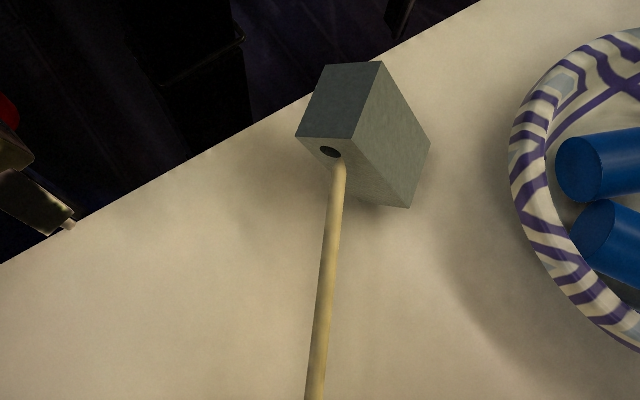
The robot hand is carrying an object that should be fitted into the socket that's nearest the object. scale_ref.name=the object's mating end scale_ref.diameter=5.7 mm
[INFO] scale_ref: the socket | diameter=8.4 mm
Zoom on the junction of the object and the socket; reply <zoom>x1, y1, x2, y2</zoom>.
<zoom>290, 130, 390, 230</zoom>
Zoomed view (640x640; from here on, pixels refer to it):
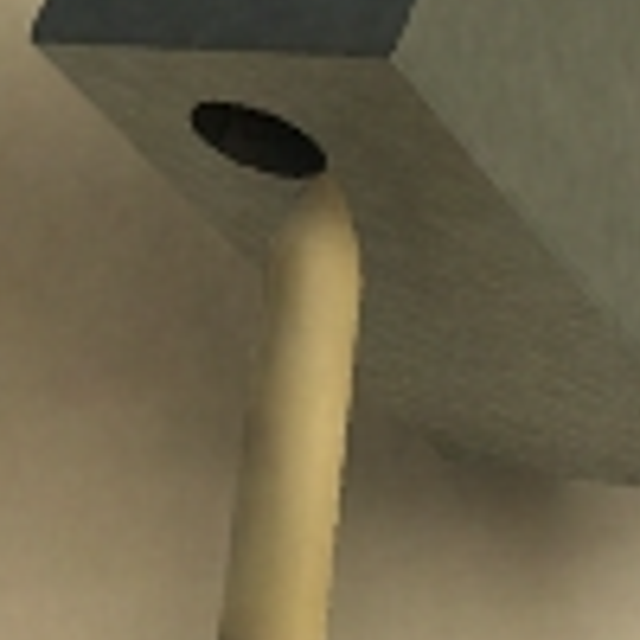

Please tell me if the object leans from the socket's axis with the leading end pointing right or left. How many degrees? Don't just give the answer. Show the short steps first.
Leading end at x=322, y=182
10 mm back along its center line: x=303, y=346
If it were straight, that would be at x=261, y=337
The difference has a component of 42.4 px right
At about 17.93 px/mm, that's 42.4 / 17.93 = 2.4 mm
Its rear end leans asin(2.4 / 10) = 14° that way, so its leading end points left
=> Left, 14 deg

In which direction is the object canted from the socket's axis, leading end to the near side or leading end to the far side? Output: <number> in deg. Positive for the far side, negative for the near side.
2

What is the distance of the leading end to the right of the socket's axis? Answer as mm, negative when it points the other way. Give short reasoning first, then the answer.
Leading end at x=322, y=182, socket at x=257, y=140
Gap along the axis ≈ 1.9 mm
Pushed straight in, it lands at x=333, y=154
Its miss has a component of 75.4 px right
Scale that way ≈ 17.43 px/mm
Offset = 75.4 / 17.43 = 4.3 mm
=> 4.3

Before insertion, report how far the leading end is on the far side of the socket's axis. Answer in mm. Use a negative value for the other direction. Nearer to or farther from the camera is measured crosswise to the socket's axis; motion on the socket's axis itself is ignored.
-2.2

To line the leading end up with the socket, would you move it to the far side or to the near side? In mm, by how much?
Far side, 2.2 mm
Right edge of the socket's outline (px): x=326, y=168
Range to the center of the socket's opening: 16.9 cm
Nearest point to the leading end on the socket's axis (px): x=246, y=168
